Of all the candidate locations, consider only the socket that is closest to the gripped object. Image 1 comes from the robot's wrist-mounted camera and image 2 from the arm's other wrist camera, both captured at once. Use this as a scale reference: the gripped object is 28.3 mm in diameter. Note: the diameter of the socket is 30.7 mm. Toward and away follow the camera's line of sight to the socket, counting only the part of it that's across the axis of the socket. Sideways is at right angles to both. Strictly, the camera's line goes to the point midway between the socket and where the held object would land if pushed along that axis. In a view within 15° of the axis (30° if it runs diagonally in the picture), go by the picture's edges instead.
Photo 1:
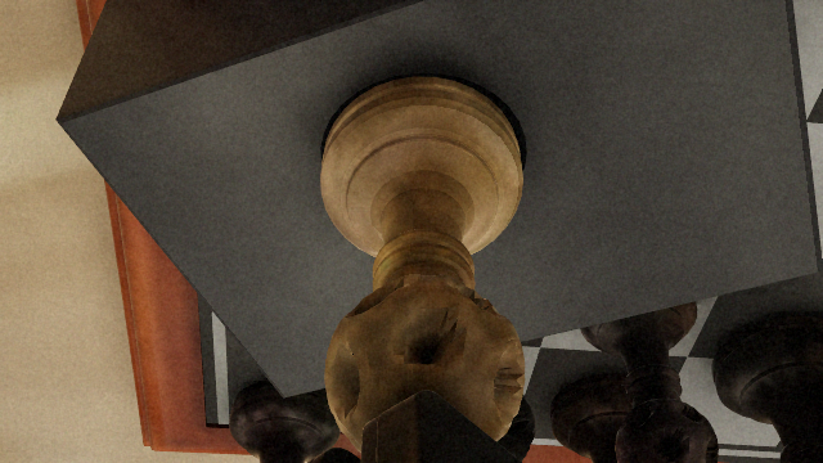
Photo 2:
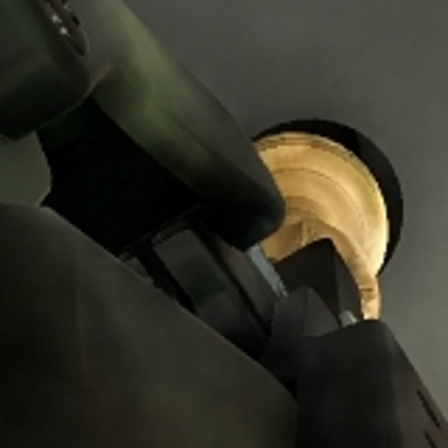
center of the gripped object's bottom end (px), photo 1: (421, 161)
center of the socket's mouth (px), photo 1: (423, 158)
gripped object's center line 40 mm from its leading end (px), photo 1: (428, 354)
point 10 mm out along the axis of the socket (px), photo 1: (424, 203)
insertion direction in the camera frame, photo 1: [0.00, -0.70, 0.71]
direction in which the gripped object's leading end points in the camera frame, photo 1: [-0.01, -0.59, 0.80]
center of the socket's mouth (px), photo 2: (307, 215)
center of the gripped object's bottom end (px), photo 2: (293, 222)
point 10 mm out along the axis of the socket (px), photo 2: (317, 232)
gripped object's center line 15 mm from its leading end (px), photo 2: (294, 245)
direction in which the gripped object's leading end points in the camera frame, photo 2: [-0.05, -0.06, 1.00]
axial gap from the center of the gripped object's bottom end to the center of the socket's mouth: 3.9 mm
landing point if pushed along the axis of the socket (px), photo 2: (290, 215)
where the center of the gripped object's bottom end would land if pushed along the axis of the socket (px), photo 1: (421, 144)

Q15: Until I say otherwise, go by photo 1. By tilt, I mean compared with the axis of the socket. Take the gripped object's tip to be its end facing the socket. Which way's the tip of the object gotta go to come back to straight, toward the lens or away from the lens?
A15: Toward

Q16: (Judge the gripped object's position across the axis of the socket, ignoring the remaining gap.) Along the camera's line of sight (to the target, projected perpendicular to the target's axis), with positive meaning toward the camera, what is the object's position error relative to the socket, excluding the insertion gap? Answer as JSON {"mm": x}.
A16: {"mm": 2.7}

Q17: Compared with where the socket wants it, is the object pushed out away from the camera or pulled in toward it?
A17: Pulled in

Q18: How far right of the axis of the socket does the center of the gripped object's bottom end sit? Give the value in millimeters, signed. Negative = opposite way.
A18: -0.4

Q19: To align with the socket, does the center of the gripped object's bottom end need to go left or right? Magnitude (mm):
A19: right, 0.4 mm

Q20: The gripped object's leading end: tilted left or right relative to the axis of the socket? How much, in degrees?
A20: left, 1°
